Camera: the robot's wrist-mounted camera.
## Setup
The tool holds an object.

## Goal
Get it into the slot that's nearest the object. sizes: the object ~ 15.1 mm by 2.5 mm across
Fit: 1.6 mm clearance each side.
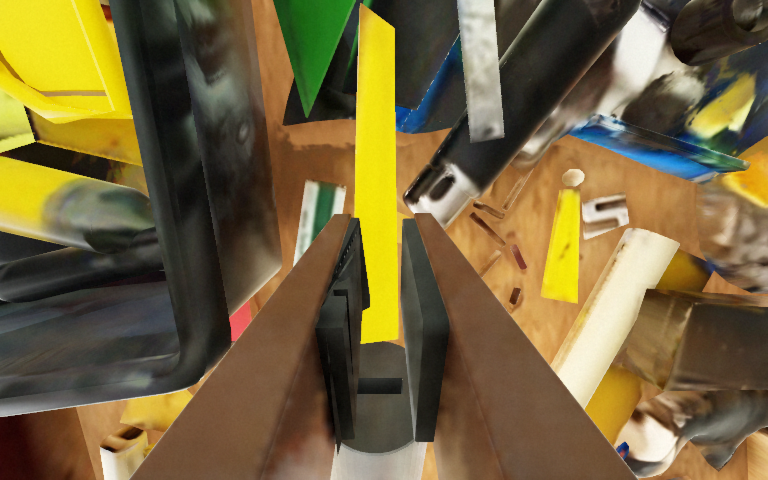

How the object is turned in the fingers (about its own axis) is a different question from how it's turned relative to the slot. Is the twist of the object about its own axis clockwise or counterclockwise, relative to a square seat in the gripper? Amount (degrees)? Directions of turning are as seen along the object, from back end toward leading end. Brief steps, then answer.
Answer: Across its leading end, its midline runs from [352, 342] to [397, 336]
Square in the fingers, that would run from [352, 338] to [398, 339]
So it's rolled about 10° counterclockwise
=> 10 degrees counterclockwise

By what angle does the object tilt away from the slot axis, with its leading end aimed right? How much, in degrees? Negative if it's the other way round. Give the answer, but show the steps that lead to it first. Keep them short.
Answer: Leading end at [375, 339]
50 mm back along its center line: [376, 190]
If it were straight, that would be at [375, 191]
The difference has a component of 0.9 px right
At about 4.07 px/mm, that's 0.9 / 4.07 = 0.2 mm
Its back end leans asin(0.2 / 50) = 0° that way
=> 0

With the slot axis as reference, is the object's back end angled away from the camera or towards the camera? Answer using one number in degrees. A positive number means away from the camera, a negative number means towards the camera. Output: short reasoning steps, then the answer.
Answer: Leading end at [375, 339]
50 mm back along its center line: [376, 190]
If it were straight, that would be at [375, 191]
The difference has a component of 0.5 px away from the camera
At about 1.05 px/mm, that's 0.5 / 1.05 = 0.5 mm
Its back end leans asin(0.5 / 50) = 1° that way, so its leading end points towards the camera
=> 1

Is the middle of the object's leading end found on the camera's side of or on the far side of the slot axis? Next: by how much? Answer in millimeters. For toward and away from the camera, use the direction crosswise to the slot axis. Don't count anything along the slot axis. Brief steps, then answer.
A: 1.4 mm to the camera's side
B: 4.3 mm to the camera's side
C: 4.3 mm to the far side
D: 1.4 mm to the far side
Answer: Leading end at [375, 339], slot at [376, 385]
Gap along the axis ≈ 17.7 mm
Pushed straight in, it lands at [375, 374]
Its miss has a component of 11.5 px away from the camera
Scale that way ≈ 2.65 px/mm
Offset = 11.5 / 2.65 = 4.3 mm
=> C

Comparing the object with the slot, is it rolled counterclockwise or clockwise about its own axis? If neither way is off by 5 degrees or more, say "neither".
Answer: Counterclockwise

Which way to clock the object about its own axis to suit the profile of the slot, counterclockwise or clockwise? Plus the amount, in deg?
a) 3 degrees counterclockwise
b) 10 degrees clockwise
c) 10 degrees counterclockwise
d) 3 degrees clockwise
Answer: b
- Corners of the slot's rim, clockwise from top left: [350, 377], [402, 377], [403, 393], [349, 394]
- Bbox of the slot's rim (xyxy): [349, 377, 403, 394]
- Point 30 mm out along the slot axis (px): [376, 320]
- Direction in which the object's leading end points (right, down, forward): [-0.02, 0.90, 0.43]
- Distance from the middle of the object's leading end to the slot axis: 4.4 mm
